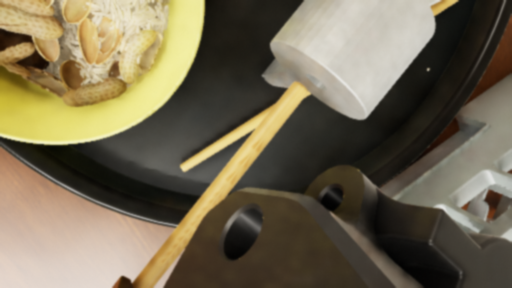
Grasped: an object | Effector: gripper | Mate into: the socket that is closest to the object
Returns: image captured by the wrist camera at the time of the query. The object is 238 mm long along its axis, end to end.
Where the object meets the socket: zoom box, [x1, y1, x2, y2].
[240, 20, 360, 140]
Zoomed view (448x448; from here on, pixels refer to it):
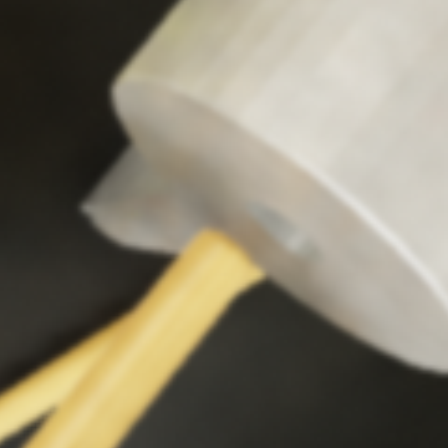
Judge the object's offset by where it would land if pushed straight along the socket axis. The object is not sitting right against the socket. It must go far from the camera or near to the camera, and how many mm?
Far from the camera, by 4 mm.
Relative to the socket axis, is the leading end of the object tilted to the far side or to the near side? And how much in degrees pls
0.6° to the far side
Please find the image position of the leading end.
[231, 245]
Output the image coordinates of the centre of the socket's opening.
[285, 232]
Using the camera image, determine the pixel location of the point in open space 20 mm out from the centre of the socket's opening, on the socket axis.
[168, 376]
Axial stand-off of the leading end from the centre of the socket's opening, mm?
6 mm
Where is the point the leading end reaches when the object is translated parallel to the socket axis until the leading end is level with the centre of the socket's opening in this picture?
[264, 204]
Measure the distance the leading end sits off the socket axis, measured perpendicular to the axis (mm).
5
